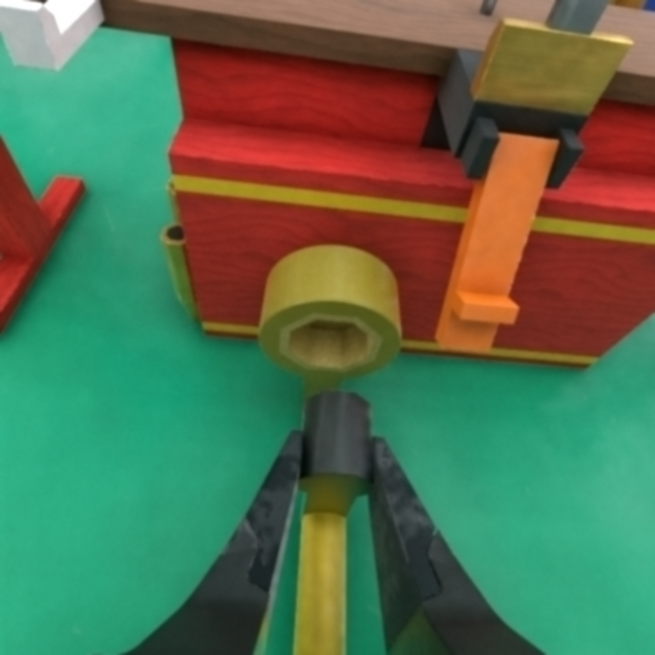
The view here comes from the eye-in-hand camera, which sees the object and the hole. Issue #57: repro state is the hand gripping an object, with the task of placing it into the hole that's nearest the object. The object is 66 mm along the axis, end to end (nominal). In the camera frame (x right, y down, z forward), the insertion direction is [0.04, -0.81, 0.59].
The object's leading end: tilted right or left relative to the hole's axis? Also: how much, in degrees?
0 degrees

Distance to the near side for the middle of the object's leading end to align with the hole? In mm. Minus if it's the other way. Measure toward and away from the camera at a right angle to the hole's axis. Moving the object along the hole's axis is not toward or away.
14.4

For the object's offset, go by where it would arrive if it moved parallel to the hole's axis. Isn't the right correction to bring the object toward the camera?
Yes

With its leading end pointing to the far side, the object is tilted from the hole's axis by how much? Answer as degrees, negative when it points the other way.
4

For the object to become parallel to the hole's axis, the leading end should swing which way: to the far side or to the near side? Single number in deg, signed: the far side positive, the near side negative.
-4

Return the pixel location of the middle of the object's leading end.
(336, 407)

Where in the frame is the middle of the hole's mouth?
(329, 345)

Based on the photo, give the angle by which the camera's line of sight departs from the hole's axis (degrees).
56 degrees

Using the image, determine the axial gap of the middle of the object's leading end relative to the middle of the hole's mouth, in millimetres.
15.3 mm

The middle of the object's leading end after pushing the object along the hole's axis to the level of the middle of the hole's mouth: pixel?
(337, 367)

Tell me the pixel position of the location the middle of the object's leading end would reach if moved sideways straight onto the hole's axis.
(328, 386)
